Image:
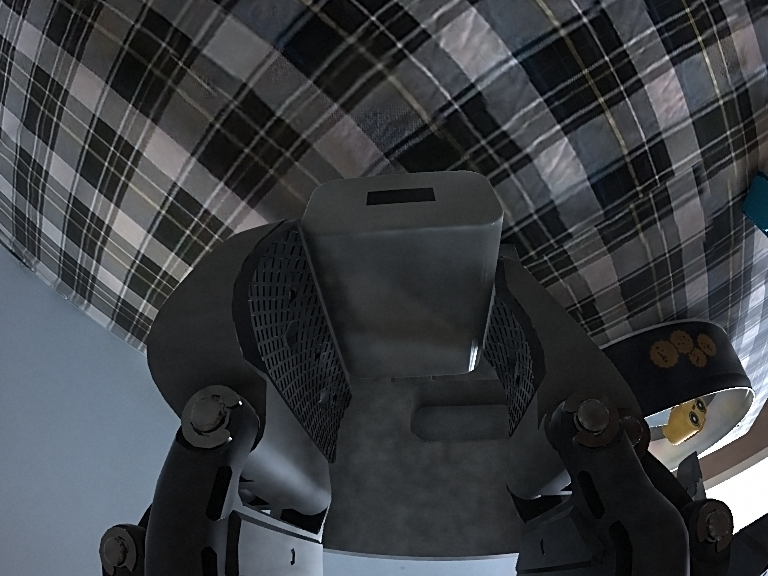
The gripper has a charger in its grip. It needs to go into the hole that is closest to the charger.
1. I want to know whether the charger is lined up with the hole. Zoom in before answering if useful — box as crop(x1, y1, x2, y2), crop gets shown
crop(190, 70, 640, 520)
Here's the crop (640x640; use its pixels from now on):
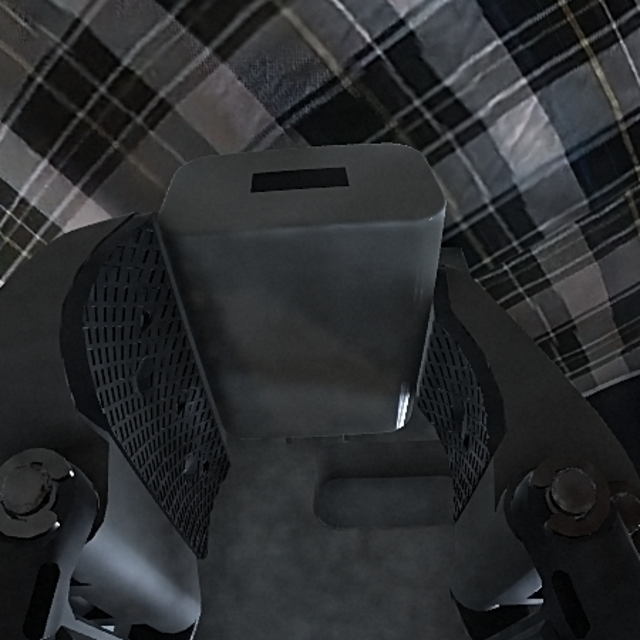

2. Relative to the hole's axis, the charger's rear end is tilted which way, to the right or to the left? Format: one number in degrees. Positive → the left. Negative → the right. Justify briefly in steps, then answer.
Leading end at (317, 434)
50 mm back along its center line: (305, 259)
If it were straight, that would be at (300, 251)
The difference has a component of 6.4 px to the right
At about 6.54 px/mm, that's 6.4 / 6.54 = 1.0 mm
Its rear end leans asin(1.0 / 50) = 1° that way, so its leading end points to the left
=> -1

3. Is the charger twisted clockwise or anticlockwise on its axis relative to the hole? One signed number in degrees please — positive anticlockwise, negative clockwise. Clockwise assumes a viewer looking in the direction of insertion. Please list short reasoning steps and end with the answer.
Across its leading end, its midline runs from (286, 435) to (348, 432)
Matched to the hole, that would run from (286, 433) to (348, 434)
So it's rolled about 4° anticlockwise
=> 4

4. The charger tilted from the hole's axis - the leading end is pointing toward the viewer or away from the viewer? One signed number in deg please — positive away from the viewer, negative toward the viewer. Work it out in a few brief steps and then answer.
If it were straight, the charger would be seen about 33° from end-on
It's seen about 31° from end-on
Its rear end leans 33 - 31 = 2° toward the viewer, so its leading end points away from the viewer
=> 2

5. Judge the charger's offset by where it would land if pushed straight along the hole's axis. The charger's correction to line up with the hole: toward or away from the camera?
Toward

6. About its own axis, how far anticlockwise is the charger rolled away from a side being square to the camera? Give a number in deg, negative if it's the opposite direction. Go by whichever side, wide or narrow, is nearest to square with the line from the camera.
-1
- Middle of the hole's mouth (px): (398, 482)
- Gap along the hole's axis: 8.2 mm
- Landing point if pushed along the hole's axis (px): (319, 452)
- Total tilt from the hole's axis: 2 deg
